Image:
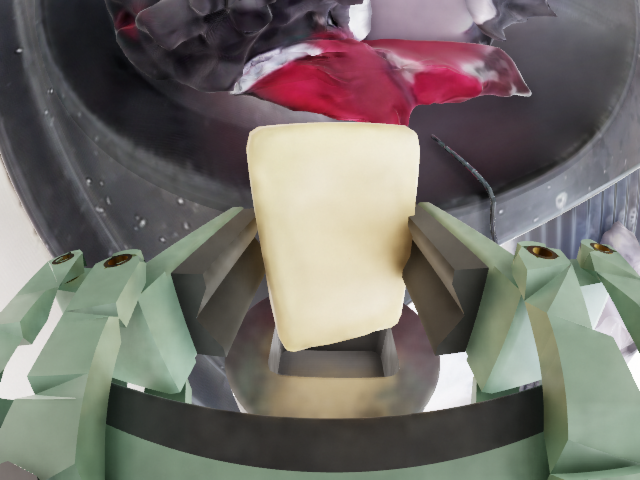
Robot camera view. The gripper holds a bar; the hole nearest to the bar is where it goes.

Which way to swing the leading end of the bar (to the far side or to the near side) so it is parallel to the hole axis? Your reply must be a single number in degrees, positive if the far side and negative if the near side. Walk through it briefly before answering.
If it were straight, the bar would be seen about 47° from end-on
It's seen about 47° from end-on
Its rear end leans 47 - 47 = 0°
Answer: 0
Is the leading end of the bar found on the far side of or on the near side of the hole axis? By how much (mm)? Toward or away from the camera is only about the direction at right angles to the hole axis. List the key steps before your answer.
Leading end at [334, 318], hole at [333, 343]
Gap along the axis ≈ 3.9 mm
Pushed straight in, it lands at [333, 325]
Its miss has a component of 18.1 px to the far side
Scale that way ≈ 1.82 px/mm
Offset = 18.1 / 1.82 = 9.9 mm
Answer: 9.9 mm to the far side
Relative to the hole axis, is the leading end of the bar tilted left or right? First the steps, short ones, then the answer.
Leading end at [334, 318]
50 mm back along its center line: [332, 196]
If it were straight, that would be at [340, 196]
The difference has a component of 8.6 px left
At about 3.27 px/mm, that's 8.6 / 3.27 = 2.6 mm
Its rear end leans asin(2.6 / 50) = 3° that way, so its leading end points right
Answer: Right
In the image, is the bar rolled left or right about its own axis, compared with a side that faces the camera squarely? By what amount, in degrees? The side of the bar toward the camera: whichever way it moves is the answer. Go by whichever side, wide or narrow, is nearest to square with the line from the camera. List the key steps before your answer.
Across its leading end, its midline runs from [281, 330] to [382, 306]
Square to the camera, that would run from [280, 318] to [387, 317]
So it's rolled about 18° right
Answer: 18° right
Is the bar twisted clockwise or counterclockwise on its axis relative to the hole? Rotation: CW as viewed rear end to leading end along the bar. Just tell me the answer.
Counterclockwise
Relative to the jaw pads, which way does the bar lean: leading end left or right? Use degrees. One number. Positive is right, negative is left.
0
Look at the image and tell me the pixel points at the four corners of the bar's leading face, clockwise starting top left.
[275, 308], [369, 288], [398, 327], [287, 356]
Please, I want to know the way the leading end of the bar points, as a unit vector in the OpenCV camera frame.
[0.04, 0.89, 0.45]
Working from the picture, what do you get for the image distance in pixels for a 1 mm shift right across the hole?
2.7
